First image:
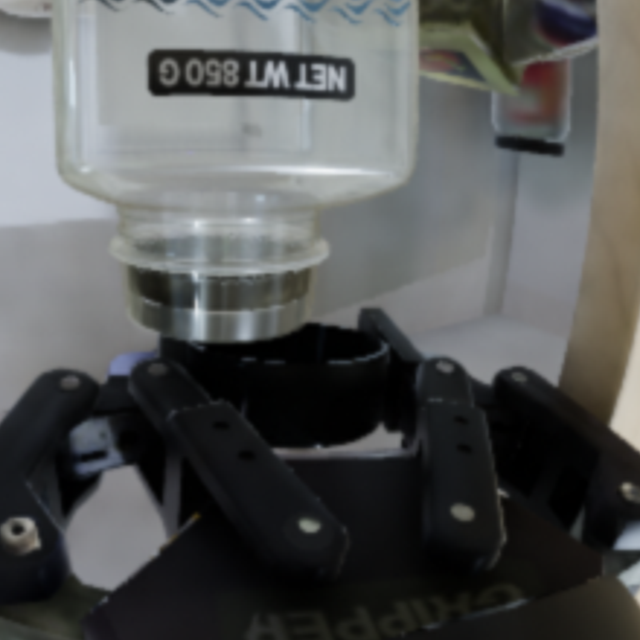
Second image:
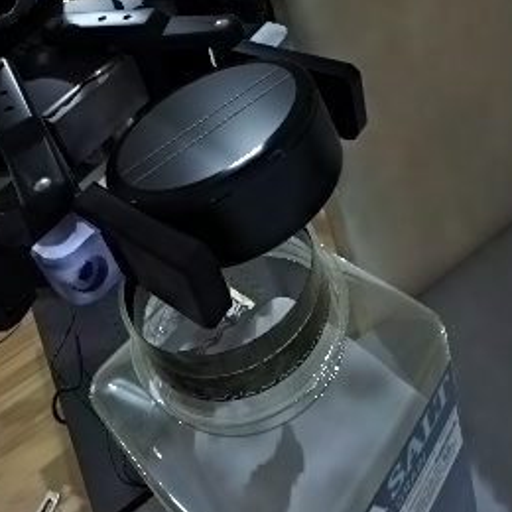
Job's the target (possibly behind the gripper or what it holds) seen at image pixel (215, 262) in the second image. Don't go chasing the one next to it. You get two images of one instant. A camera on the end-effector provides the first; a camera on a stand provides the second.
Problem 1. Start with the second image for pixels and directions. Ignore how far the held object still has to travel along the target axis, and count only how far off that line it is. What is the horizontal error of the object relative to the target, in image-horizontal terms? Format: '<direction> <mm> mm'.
right 13 mm
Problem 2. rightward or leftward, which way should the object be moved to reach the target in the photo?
leftward
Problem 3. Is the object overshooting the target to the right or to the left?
right
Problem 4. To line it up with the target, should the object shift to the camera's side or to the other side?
the camera's side
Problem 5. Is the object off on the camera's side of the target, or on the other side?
the other side
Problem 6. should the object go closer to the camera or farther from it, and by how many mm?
closer to the camera, 13 mm
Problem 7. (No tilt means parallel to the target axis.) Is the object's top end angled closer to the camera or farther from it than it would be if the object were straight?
It's angled farther from the camera.
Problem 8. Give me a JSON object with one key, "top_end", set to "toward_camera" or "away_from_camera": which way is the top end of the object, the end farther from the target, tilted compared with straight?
{"top_end": "away_from_camera"}
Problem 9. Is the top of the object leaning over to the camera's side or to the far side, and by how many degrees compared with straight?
To the far side, 7 degrees.
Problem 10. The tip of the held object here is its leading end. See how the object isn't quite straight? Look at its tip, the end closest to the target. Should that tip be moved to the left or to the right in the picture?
Left
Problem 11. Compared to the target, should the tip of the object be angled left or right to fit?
Left.
